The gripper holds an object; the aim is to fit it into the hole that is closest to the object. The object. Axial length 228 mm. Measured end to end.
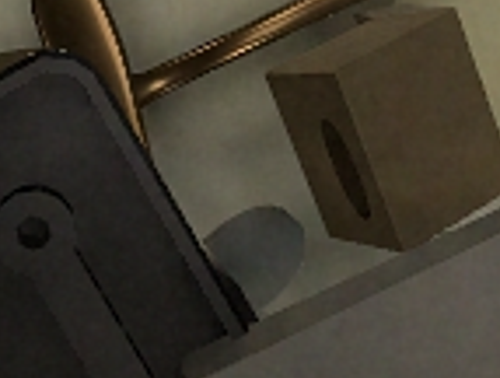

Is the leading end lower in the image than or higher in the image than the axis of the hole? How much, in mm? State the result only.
4.4 mm lower
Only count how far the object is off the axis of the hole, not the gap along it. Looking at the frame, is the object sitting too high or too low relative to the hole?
Too low
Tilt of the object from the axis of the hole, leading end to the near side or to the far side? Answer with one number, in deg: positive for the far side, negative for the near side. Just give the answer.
3
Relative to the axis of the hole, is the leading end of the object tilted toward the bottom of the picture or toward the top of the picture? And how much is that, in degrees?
6° up
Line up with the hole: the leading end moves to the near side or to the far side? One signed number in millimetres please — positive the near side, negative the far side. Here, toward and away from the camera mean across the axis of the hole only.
9.2
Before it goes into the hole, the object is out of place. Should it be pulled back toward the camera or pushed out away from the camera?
Pulled back
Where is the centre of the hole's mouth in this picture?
(345, 169)
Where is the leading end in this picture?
(296, 225)
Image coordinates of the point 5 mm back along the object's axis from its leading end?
(276, 240)
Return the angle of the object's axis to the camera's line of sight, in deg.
64
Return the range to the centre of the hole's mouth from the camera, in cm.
19.2 cm
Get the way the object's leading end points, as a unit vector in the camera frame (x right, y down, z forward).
[0.75, -0.49, 0.45]
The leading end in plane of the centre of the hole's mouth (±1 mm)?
No
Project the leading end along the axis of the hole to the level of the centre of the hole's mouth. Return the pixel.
(337, 201)
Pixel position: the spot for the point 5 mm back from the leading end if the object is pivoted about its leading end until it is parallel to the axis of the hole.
(274, 238)
